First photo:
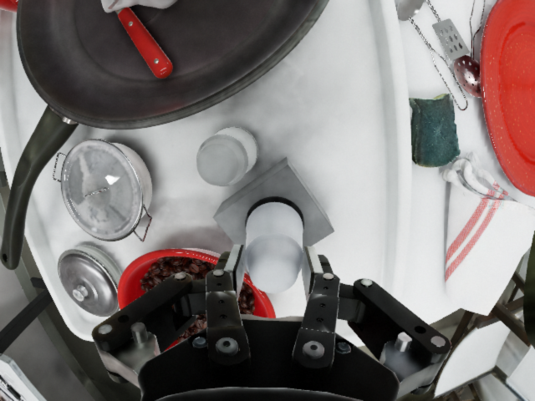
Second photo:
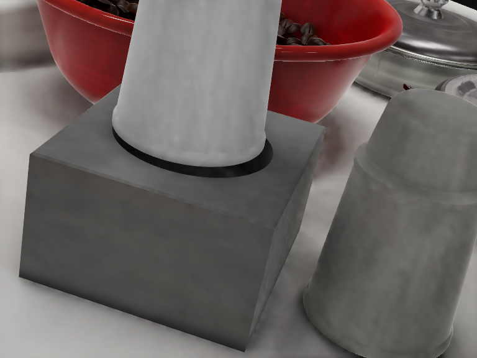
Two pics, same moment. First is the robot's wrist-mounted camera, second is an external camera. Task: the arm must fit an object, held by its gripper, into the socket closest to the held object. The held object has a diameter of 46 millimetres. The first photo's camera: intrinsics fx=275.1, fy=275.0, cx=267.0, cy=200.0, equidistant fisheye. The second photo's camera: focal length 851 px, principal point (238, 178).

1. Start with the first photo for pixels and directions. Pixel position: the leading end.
(274, 228)
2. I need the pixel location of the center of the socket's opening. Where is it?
(274, 224)
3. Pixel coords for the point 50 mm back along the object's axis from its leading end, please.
(274, 259)
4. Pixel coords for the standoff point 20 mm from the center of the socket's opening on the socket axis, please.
(274, 235)
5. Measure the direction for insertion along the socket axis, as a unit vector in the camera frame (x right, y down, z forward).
[0.04, -0.31, 0.95]
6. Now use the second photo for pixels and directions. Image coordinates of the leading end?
(188, 131)
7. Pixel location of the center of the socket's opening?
(193, 138)
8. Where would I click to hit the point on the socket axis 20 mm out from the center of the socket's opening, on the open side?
(205, 75)
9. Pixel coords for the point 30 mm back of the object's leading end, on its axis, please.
(205, 36)
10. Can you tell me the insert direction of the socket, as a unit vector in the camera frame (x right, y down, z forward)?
[-0.19, 0.87, 0.45]
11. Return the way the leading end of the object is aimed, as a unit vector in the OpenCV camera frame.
[-0.18, 0.87, 0.45]
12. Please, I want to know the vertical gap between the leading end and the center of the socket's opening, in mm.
0.9 mm
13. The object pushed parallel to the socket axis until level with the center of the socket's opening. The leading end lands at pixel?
(188, 134)
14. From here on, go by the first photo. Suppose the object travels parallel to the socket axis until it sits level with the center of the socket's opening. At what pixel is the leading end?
(274, 228)
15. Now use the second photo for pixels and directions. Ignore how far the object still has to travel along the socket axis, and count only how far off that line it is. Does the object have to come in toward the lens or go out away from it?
in
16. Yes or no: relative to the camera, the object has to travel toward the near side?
Yes
